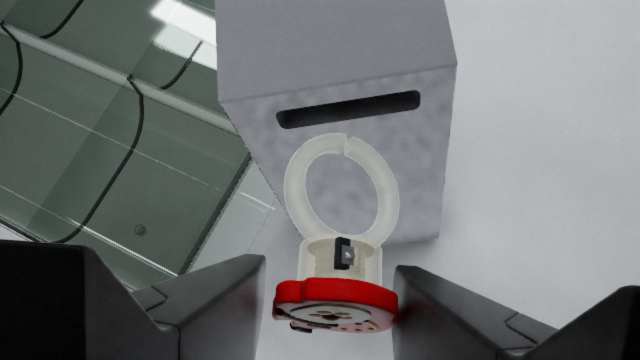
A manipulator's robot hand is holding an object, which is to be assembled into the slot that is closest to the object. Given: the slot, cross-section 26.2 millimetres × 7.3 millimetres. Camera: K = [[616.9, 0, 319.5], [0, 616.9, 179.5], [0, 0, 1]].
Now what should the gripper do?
Tilt the object's rear end 9° right, pivoting on its leading end. Twist it 35° counterclockwise, as seen from its rear end. Shift the object 5.7 mm towards the camera. Then slide it straight in.
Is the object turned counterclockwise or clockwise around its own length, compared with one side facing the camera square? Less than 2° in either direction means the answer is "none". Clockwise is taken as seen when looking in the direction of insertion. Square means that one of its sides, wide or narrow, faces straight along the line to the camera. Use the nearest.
Clockwise
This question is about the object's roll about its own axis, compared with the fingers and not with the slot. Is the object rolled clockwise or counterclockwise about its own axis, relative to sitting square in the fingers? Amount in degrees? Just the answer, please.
25° clockwise
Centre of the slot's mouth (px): (348, 110)
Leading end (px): (345, 137)
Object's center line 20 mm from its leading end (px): (341, 238)
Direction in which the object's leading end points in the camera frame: [0.06, -0.91, 0.40]
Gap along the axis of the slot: 2.5 mm
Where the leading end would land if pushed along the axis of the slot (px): (344, 125)
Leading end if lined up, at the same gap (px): (349, 122)
